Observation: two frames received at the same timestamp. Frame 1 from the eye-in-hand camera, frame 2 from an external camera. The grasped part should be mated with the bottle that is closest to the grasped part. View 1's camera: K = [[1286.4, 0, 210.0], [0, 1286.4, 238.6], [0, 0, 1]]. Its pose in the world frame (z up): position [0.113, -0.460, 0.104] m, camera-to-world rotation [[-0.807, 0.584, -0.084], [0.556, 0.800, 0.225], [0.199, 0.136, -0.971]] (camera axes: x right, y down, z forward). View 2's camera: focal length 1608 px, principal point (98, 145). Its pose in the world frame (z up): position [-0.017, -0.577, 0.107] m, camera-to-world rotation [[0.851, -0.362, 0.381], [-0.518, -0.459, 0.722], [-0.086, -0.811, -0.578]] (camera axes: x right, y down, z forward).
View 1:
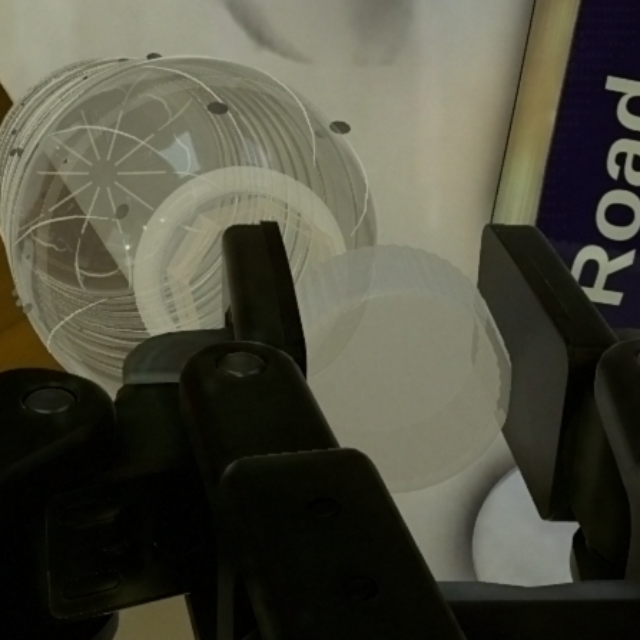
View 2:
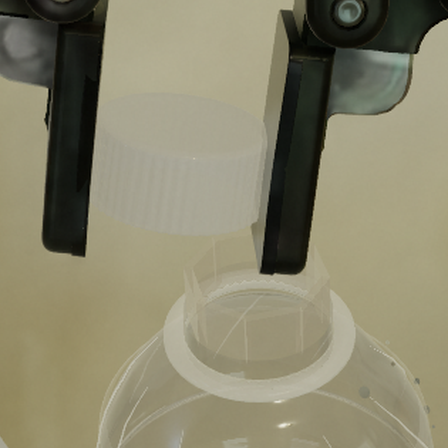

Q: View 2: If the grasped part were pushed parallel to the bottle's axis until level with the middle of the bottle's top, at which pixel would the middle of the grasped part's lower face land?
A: (177, 252)

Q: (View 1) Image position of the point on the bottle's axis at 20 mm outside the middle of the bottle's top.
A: (303, 319)

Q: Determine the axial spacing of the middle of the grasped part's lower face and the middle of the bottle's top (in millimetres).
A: 11.4 mm

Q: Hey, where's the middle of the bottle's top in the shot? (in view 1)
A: (263, 291)

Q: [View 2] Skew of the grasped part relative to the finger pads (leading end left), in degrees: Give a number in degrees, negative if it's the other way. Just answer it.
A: 0.6

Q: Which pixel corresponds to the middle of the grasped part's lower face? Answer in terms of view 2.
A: (173, 198)

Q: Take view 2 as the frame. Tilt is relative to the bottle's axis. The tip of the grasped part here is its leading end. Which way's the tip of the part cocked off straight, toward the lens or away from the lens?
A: Toward

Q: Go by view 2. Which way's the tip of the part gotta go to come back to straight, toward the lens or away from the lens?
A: Away

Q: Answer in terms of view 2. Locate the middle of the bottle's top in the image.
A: (256, 272)

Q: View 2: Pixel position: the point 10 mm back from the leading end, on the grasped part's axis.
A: (180, 141)

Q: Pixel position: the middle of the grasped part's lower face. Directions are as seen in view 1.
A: (380, 346)

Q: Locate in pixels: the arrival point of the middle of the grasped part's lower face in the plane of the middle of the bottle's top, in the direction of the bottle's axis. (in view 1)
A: (353, 328)

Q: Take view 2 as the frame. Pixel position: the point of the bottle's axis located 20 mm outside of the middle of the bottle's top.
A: (252, 174)

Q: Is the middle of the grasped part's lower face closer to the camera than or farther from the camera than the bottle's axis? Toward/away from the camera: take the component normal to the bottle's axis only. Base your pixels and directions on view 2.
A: farther

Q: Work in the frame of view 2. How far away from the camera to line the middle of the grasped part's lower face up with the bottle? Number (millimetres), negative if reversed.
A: -6.2

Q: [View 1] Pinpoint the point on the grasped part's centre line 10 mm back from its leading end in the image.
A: (392, 383)

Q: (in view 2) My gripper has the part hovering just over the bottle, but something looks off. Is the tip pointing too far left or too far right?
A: Too far left.

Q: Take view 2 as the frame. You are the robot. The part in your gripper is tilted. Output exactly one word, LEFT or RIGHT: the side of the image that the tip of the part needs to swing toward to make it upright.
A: RIGHT

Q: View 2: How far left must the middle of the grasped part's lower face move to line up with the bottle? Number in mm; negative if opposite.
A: -12.7

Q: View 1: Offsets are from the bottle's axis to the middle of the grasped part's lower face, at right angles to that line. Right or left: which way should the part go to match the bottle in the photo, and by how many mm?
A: Left, 12.9 mm

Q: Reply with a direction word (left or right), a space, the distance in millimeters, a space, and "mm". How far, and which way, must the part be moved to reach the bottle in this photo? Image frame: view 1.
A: left 12.9 mm

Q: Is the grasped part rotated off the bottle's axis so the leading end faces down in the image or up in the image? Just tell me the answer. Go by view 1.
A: up

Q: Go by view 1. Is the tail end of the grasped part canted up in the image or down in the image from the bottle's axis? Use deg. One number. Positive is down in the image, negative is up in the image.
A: 14.4
